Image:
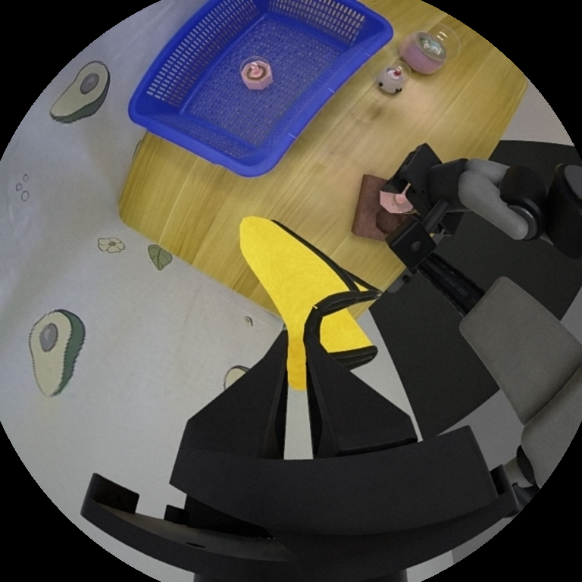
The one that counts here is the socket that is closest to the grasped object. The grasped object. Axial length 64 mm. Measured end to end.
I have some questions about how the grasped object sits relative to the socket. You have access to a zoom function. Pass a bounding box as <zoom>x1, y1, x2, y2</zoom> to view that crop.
<zoom>340, 130, 460, 250</zoom>
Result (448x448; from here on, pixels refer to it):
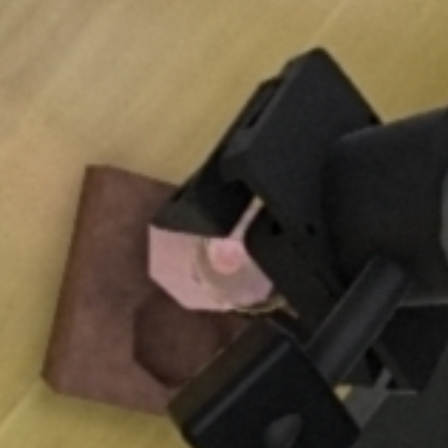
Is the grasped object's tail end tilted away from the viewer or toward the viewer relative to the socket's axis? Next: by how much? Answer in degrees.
1° away
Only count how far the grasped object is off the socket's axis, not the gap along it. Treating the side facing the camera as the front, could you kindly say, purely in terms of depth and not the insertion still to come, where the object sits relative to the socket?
In front of it
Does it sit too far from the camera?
No.
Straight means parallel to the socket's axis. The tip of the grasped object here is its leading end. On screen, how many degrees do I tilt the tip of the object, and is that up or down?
4°, up
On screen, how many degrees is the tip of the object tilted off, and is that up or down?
4°, down
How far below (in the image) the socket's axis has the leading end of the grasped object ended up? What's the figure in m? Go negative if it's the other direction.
-0.037
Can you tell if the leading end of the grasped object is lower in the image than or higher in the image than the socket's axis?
Higher
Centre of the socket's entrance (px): [182, 334]
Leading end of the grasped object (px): [195, 251]
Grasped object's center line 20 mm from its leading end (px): [218, 254]
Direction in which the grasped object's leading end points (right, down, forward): [-0.02, -0.43, 0.90]
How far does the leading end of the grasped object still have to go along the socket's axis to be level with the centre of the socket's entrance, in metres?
Can't tell exactly at this size: probably 0.010 to 0.050 m. A closer look would help.
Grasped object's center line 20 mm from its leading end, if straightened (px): [216, 257]
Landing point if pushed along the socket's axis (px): [181, 247]
